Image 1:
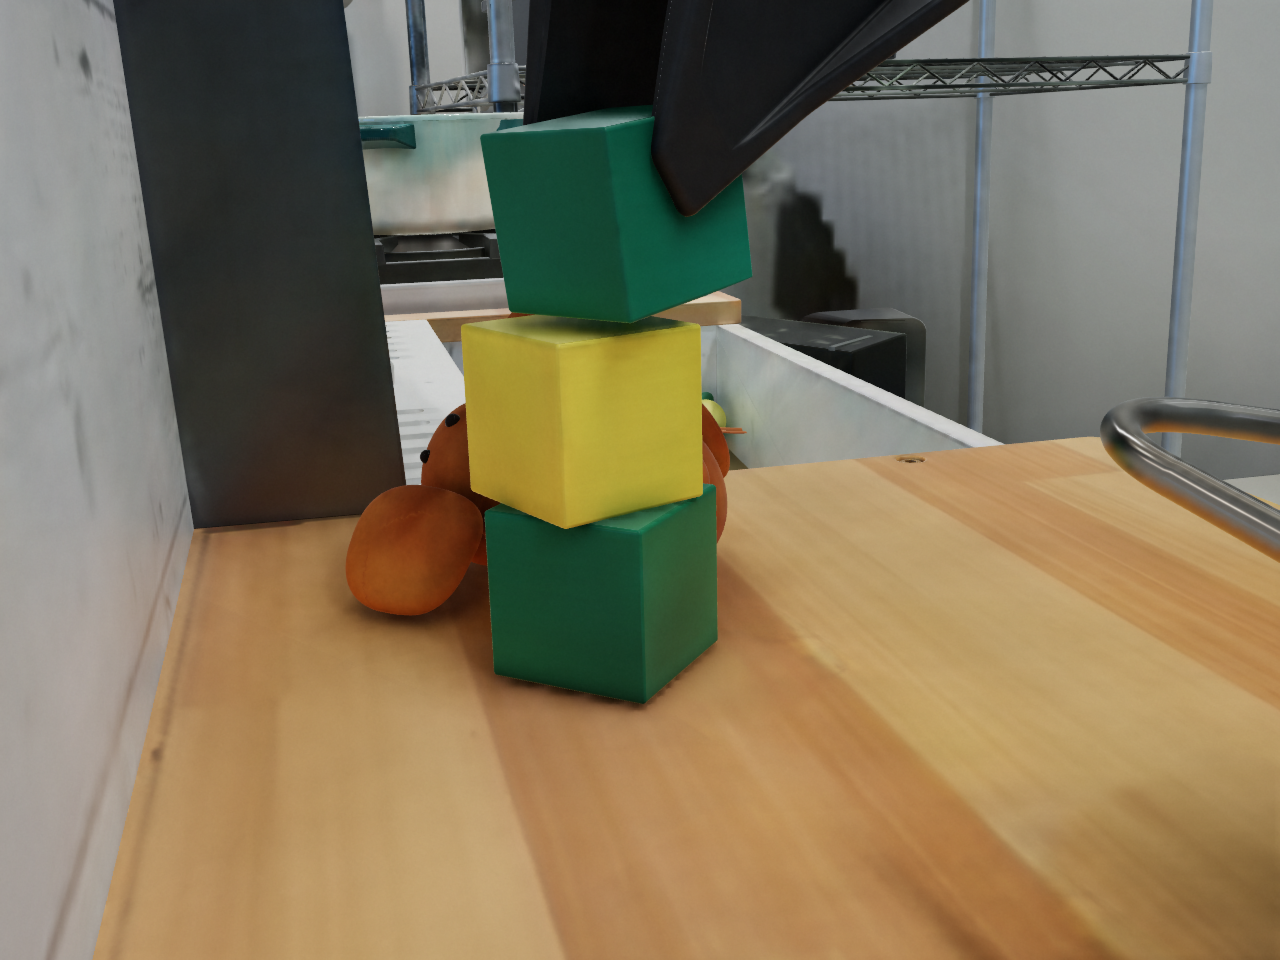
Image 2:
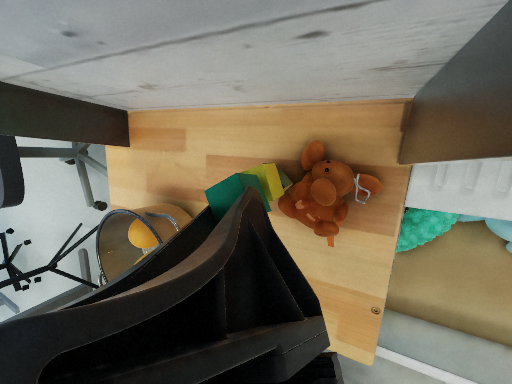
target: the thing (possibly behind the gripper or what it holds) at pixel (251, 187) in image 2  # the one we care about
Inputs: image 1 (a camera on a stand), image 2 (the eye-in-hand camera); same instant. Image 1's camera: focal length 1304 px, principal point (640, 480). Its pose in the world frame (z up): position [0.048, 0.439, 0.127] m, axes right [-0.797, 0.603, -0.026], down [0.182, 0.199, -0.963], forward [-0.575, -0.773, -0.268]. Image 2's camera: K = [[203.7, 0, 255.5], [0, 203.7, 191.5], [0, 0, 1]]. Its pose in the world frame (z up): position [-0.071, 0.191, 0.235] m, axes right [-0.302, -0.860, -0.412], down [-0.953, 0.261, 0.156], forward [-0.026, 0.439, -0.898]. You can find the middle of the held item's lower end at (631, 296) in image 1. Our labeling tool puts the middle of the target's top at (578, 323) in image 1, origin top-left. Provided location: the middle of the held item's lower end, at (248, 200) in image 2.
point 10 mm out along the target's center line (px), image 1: (576, 262)
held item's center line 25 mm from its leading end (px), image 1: (610, 142)
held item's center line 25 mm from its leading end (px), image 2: (230, 202)
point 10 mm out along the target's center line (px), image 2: (245, 189)
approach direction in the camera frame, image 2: [0.41, -0.16, 0.90]
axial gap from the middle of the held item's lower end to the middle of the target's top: 3.9 mm
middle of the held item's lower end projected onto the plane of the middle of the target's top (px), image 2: (251, 199)
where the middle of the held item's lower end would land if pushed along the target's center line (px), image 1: (631, 320)

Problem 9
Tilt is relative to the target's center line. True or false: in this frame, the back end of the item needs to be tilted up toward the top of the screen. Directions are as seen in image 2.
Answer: False

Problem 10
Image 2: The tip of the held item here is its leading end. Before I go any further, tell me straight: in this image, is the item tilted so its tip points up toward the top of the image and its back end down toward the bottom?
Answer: No

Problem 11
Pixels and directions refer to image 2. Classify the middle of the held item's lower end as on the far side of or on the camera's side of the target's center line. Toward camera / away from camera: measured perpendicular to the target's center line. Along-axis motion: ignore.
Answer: far side

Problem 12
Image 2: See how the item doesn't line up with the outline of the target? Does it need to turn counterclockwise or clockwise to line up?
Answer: clockwise

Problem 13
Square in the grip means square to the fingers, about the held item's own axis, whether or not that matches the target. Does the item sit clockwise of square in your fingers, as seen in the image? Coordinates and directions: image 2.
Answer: No

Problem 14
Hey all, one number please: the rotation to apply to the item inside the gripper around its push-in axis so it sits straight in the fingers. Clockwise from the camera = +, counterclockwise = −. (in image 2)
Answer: 3°

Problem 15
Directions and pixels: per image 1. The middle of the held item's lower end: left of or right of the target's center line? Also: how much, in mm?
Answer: right, 8.7 mm

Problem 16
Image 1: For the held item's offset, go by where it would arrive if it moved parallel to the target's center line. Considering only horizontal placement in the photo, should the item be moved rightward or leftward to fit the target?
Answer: It should be moved leftward.
